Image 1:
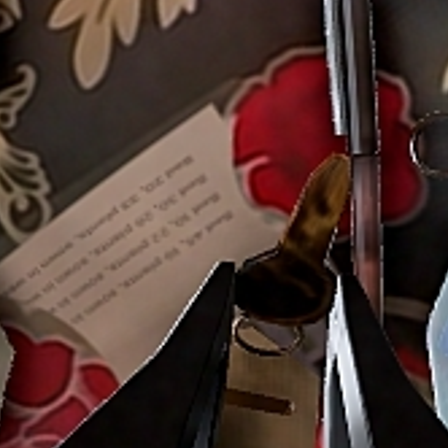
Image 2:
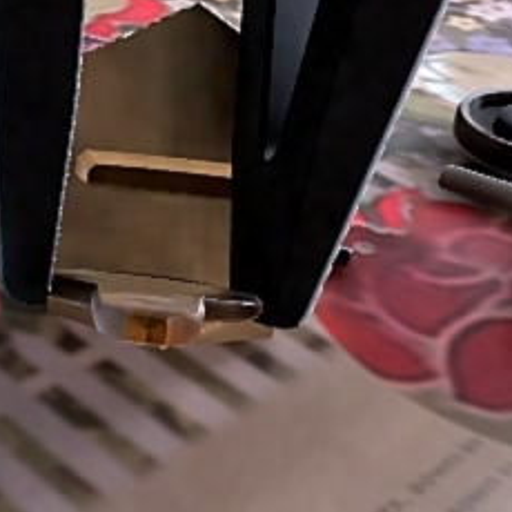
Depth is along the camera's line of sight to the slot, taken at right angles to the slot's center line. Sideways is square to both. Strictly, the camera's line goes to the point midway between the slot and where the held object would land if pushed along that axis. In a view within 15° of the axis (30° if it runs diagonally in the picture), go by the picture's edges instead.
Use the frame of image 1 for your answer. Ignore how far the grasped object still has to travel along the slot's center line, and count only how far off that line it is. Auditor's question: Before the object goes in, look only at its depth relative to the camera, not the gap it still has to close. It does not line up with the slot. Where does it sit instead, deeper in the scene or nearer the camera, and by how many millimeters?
Deeper in the scene, 11.7 mm
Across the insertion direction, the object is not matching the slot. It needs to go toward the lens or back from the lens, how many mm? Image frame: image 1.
Toward the lens, 11.7 mm.
